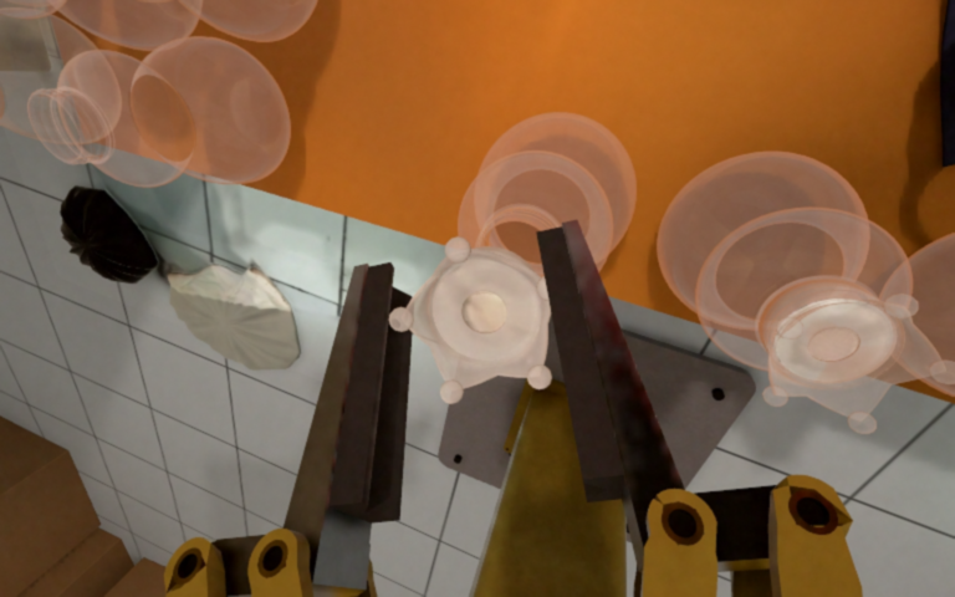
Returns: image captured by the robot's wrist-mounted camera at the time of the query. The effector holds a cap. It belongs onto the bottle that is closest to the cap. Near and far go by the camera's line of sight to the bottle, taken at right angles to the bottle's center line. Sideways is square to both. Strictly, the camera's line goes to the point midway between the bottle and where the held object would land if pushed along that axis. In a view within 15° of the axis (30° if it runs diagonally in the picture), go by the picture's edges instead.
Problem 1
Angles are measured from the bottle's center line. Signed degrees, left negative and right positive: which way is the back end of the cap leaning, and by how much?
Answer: +4°
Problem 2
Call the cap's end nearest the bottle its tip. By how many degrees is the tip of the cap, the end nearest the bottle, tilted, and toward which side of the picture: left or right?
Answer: 4° to the left
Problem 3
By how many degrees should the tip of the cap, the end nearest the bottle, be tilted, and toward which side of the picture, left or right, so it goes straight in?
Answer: 4° to the right
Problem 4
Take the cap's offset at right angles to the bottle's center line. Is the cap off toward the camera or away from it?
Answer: away
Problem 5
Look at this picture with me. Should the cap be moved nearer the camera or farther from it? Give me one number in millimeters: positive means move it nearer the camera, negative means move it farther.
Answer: +4.6 mm
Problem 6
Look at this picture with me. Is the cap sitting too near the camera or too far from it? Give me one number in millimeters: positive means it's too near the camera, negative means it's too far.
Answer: -4.6 mm
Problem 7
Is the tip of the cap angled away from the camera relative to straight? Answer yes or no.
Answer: yes
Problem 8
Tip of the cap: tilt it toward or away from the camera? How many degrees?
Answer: Toward, 14°
